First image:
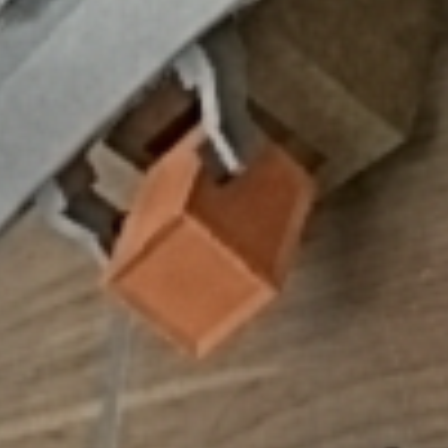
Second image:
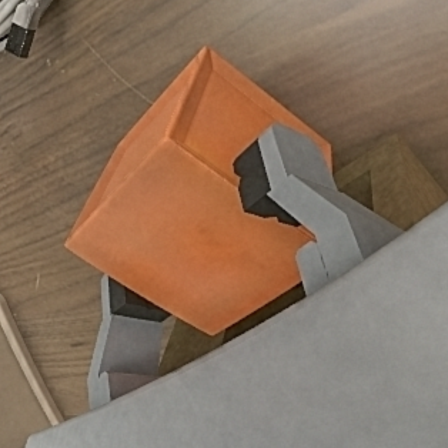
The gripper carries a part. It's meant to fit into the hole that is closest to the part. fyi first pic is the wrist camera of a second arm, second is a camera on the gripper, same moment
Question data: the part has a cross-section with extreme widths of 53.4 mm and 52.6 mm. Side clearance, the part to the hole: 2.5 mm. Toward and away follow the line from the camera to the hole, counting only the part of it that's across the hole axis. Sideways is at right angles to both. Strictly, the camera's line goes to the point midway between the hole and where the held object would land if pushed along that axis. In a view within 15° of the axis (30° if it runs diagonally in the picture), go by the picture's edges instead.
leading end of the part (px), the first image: (230, 177)
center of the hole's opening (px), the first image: (233, 152)
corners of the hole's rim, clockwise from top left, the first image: (141, 147), (224, 77), (329, 159), (243, 221)
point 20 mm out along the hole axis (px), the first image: (217, 197)
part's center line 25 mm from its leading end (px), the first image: (211, 227)
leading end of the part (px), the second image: (274, 239)
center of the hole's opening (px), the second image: (299, 261)
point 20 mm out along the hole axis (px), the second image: (258, 222)
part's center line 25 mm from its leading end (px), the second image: (213, 197)
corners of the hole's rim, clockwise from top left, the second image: (247, 244), (370, 168), (378, 286), (217, 359)
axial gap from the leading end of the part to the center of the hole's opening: 11 mm
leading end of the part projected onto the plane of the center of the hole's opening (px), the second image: (296, 259)
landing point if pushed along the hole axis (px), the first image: (239, 153)
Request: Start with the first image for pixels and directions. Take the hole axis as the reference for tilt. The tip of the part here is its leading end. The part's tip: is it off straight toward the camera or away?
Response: Away, by 9°.
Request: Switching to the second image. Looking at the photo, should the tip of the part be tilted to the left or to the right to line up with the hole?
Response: To the left.
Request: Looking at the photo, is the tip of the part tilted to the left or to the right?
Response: To the right.
